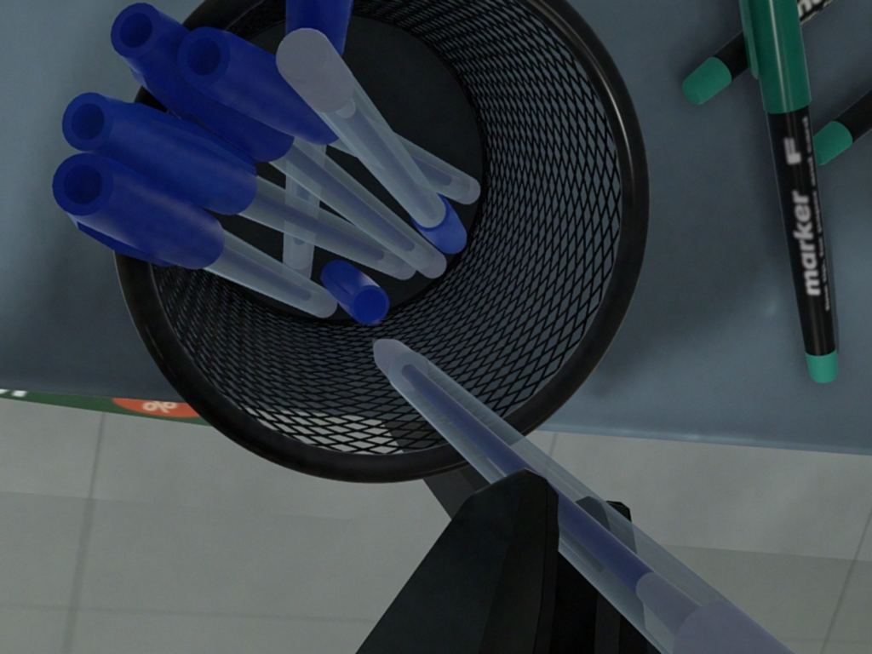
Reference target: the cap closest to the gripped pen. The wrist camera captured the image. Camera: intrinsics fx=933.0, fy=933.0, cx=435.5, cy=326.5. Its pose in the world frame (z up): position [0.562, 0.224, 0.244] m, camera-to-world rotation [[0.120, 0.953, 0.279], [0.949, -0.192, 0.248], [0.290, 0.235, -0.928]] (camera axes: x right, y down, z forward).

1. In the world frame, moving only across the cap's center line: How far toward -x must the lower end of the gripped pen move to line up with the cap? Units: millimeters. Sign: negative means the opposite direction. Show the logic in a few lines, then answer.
Move to the right ≈ 5.3 mm, along [0.13, 0.99, 0.00]
Move toward the bottom of the picture ≈ -1.1 mm, along [0.99, -0.13, 0.00]
x: 5.3 × 0.13 + -1.1 × 0.99 = -0.4 mm
Answer: 0.4
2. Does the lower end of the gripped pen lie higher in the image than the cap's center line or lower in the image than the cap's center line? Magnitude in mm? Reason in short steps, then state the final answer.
Leading end at (373, 340), cap at (369, 305)
Gap along the axis ≈ 26.3 mm
Pushed straight in, it lands at (346, 311)
Its miss has a component of 4.6 px toward the bottom of the picture
Scale that way ≈ 4.3 px/mm
Offset = 4.6 / 4.3 = 1.1 mm
Answer: Lower, 1.1 mm
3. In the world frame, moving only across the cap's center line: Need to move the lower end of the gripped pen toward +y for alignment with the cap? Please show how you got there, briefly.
Move to the right ≈ 5.3 mm, along [0.13, 0.99, 0.00]
Move toward the bottom of the picture ≈ -1.1 mm, along [0.99, -0.13, 0.00]
y: 5.3 × 0.99 + -1.1 × -0.13 = 5.4 mm
Answer: Yes
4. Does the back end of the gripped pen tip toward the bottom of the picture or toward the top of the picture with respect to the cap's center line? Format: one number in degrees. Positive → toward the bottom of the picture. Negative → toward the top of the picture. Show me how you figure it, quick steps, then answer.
Leading end at (373, 340)
50 mm back along its center line: (457, 414)
If it were straight, that would be at (449, 422)
The difference has a component of 7.1 px toward the top of the picture
At about 6.3 px/mm, that's 7.1 / 6.3 = 1.1 mm
Its back end leans asin(1.1 / 50) = 1° that way, so its leading end points toward the bottom of the picture
Answer: -1
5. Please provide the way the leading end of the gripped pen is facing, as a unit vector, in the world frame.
[0.02, -0.03, -1.00]
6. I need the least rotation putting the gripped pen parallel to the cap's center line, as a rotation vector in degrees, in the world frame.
[2, 1, 0]
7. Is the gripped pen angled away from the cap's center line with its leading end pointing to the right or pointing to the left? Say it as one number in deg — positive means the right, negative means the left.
-1
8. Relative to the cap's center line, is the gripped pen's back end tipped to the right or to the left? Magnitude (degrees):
Right, 1°
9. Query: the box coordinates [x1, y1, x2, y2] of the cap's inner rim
[353, 288, 385, 321]
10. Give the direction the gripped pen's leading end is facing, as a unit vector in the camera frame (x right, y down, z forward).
[-0.31, -0.21, 0.93]
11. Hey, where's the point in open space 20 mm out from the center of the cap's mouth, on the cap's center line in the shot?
(391, 325)
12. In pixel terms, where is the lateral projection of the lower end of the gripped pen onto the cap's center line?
(398, 333)
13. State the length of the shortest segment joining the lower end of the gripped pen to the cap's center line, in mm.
5.4 mm
